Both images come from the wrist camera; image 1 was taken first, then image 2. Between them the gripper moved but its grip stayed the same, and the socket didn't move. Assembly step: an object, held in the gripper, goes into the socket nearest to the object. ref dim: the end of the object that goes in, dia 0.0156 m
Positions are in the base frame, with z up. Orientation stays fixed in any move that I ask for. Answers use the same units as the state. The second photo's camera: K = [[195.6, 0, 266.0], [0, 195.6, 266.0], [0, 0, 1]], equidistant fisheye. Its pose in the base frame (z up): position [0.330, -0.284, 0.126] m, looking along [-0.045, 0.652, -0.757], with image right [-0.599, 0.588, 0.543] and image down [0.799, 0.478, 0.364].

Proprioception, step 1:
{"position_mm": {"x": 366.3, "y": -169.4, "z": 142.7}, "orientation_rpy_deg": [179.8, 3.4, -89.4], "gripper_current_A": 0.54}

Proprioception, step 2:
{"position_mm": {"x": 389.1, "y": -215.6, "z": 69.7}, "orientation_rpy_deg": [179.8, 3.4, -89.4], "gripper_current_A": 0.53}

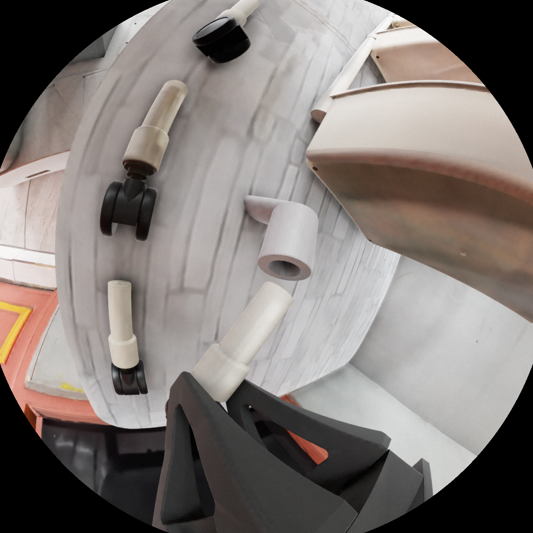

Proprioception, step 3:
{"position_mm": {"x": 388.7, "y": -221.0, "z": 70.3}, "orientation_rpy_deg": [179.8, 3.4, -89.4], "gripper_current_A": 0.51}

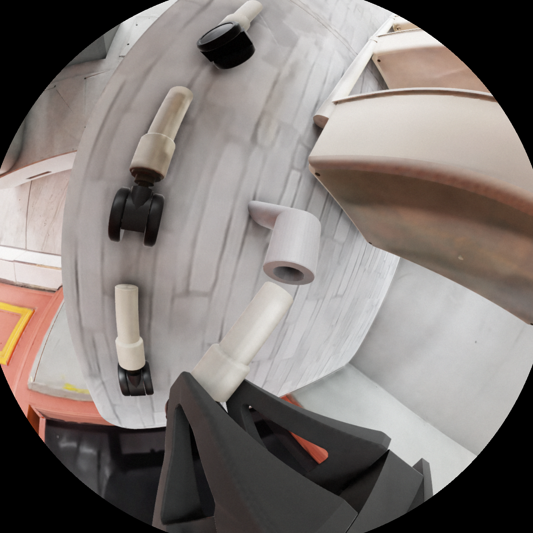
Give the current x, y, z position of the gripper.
{"x": 388.7, "y": -221.0, "z": 70.3}
